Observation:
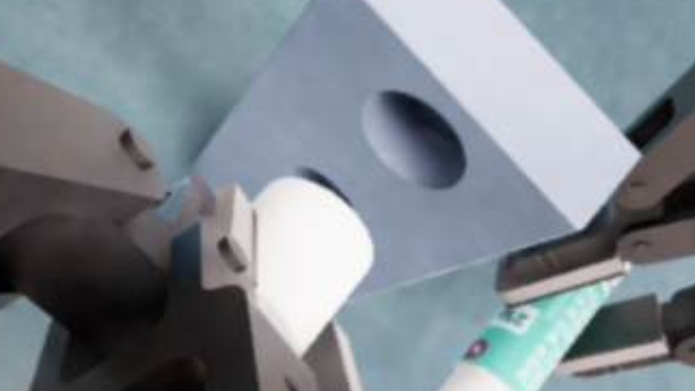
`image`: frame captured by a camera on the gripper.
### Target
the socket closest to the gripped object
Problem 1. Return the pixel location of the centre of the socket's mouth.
(411, 141)
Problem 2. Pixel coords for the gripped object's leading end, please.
(315, 229)
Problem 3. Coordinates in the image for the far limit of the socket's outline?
(387, 166)
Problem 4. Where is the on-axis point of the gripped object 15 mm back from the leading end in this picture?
(271, 281)
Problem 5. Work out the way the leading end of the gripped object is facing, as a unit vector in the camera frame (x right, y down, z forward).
[0.60, -0.65, 0.46]
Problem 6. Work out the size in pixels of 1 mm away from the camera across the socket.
2.8
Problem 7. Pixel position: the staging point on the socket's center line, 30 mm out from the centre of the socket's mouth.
(321, 235)
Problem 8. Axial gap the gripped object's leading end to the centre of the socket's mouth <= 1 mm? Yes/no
no
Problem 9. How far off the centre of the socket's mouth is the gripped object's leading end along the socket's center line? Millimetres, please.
31.9 mm
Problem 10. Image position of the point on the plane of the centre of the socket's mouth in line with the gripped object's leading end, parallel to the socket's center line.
(414, 128)
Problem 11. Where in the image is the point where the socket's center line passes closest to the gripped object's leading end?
(315, 241)
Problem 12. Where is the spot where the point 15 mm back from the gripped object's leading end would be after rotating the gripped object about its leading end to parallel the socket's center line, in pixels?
(264, 282)
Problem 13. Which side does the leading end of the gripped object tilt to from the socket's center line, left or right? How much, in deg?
left, 2.9 degrees
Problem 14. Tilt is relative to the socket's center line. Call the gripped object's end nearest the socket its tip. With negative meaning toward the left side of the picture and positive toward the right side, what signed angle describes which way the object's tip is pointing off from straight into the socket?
-2.9°
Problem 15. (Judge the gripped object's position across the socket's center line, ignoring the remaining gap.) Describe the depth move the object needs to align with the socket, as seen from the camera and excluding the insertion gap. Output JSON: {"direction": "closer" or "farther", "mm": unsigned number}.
{"direction": "farther", "mm": 4.0}
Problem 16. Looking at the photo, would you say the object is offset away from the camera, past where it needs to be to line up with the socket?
No
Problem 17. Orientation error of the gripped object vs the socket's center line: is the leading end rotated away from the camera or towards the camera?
away
